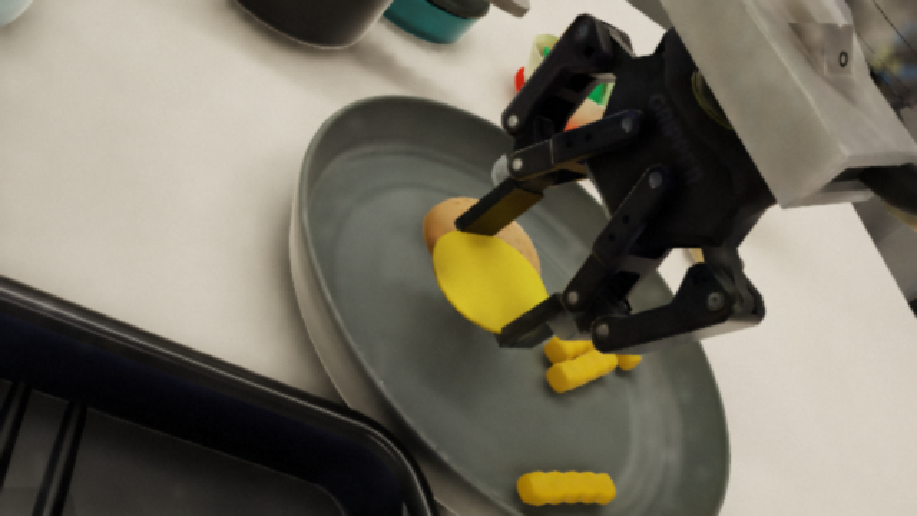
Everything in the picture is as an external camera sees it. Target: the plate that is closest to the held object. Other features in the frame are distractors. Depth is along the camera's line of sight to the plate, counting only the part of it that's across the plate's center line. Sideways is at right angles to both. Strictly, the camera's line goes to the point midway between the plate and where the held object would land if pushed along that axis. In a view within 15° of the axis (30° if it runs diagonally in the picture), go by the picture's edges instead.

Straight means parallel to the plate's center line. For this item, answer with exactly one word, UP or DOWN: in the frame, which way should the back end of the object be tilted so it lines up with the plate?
UP

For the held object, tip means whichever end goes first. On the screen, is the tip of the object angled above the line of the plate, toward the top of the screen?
Yes

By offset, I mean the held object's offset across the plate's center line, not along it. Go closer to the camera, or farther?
Farther.

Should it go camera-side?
No.

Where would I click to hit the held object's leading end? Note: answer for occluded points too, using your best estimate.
(491, 283)

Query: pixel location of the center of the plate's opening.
(538, 297)

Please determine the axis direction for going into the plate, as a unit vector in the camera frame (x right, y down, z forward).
[-0.60, 0.59, 0.53]

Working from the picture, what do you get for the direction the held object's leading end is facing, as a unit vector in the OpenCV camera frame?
[-0.64, 0.54, 0.55]

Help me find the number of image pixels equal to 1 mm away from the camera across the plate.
1.1

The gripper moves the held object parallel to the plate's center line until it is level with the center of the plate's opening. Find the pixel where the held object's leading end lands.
(488, 286)
